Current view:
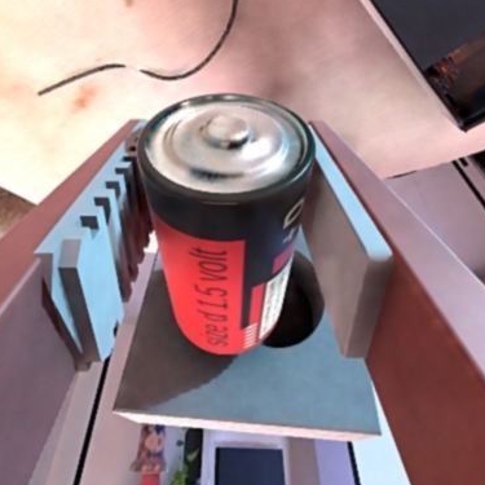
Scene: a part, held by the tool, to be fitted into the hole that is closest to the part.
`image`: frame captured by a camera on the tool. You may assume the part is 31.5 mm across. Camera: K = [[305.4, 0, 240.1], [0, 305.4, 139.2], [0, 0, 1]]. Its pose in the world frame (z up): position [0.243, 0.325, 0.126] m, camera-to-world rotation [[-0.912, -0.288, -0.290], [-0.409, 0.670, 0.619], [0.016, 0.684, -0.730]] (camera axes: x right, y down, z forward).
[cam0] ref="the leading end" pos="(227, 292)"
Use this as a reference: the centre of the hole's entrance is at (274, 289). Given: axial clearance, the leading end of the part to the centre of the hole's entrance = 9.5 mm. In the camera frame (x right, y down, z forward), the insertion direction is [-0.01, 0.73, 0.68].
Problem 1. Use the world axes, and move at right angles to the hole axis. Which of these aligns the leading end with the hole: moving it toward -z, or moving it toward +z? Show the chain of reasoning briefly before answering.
Move to the right ≈ 14.1 mm, along [-0.91, -0.40, 0.13]
Move further from the camera ≈ 6.2 mm, along [-0.12, -0.05, -0.99]
z: 14.1 × 0.13 + 6.2 × -0.99 = -4.3 mm
Final answer: -z

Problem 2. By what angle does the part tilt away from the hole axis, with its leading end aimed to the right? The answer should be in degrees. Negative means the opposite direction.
0

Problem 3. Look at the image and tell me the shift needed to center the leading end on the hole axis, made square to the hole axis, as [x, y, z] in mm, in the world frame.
[-13.5, -6.0, -4.3]

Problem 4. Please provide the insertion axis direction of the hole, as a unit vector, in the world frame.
[-0.40, 0.91, 0.00]

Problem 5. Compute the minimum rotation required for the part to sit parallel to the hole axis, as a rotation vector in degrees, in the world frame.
[-5, -2, 1]

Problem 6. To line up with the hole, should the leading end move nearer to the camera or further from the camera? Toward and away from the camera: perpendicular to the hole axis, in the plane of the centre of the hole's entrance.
further

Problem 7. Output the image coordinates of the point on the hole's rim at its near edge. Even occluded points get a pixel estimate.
(272, 347)

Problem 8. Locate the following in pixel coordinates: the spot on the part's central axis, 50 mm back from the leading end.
(227, 165)

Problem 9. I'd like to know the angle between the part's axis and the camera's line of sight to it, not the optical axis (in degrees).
26°

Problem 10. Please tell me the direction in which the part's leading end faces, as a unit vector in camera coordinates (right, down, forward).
[-0.02, 0.80, 0.60]

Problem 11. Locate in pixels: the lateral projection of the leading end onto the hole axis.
(276, 276)

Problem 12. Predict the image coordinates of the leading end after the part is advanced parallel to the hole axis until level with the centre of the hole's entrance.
(228, 304)
